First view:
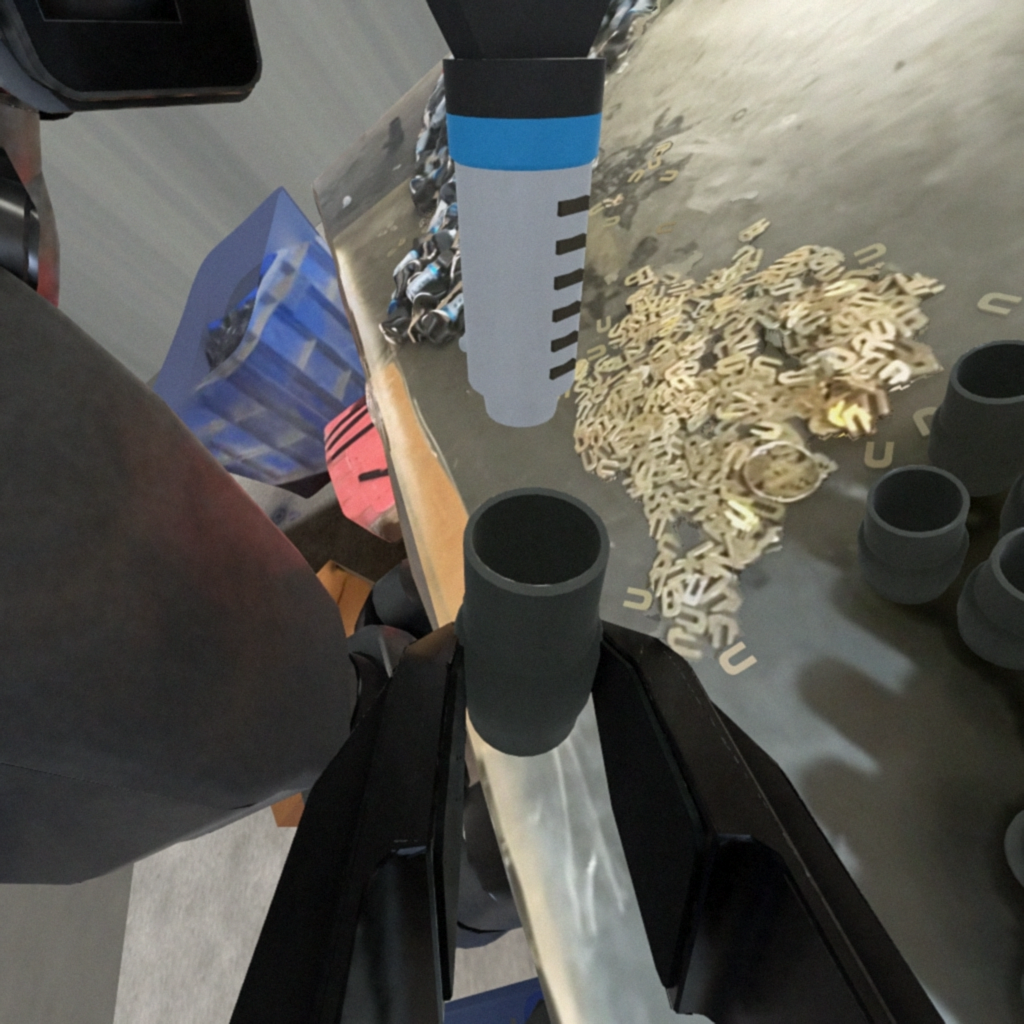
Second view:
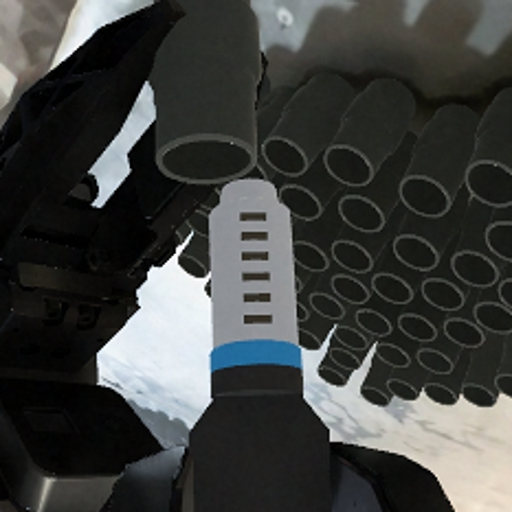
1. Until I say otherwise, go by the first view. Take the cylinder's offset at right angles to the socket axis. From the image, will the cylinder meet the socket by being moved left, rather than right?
No
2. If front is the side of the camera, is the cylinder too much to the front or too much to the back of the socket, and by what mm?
Too much to the back, 12.8 mm.
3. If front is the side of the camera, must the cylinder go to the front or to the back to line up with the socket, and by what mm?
To the front, 12.8 mm.
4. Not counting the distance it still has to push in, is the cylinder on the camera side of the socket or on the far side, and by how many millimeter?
On the far side, 12.8 mm.
